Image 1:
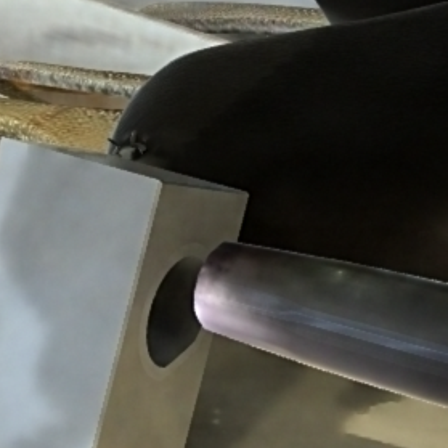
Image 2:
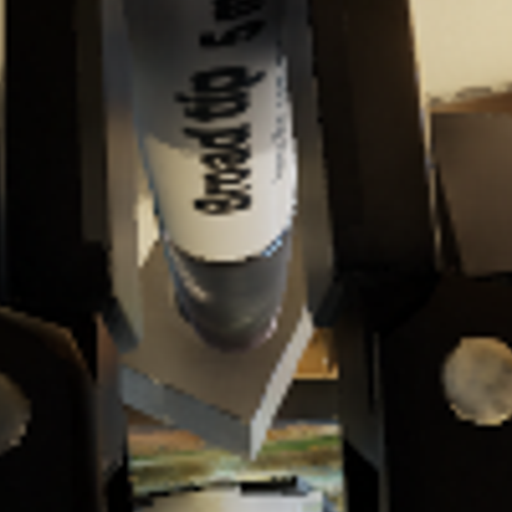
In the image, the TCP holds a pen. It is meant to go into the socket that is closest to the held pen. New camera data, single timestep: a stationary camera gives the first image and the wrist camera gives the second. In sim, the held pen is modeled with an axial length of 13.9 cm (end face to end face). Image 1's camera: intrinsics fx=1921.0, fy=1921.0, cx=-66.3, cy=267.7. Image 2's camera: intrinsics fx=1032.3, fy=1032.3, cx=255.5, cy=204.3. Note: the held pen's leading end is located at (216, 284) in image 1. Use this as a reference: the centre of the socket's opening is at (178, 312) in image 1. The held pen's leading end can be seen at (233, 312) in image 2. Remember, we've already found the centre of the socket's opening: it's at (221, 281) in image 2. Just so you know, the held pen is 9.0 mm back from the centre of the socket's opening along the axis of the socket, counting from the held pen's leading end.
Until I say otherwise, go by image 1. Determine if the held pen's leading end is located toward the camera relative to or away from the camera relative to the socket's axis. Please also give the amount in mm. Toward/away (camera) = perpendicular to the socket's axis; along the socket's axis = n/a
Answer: Toward, 7.2 mm
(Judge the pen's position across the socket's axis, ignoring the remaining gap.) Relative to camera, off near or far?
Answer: Near
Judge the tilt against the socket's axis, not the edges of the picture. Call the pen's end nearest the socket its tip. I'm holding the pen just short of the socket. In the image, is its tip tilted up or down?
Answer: Down
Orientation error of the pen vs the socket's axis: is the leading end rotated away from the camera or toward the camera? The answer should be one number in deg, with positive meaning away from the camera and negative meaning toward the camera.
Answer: 1
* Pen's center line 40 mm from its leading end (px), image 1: (436, 342)
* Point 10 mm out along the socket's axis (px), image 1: (227, 327)
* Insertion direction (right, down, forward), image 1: [-0.78, -0.26, 0.57]
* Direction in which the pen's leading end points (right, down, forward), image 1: [-0.78, -0.22, 0.59]
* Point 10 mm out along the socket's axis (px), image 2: (219, 262)
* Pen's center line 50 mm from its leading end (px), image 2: (224, 202)
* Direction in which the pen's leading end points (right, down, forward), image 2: [0.01, 0.39, 0.92]
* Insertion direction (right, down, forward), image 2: [0.00, 0.42, 0.91]
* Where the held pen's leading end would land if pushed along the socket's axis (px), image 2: (234, 328)
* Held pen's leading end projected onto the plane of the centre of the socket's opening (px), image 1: (170, 270)
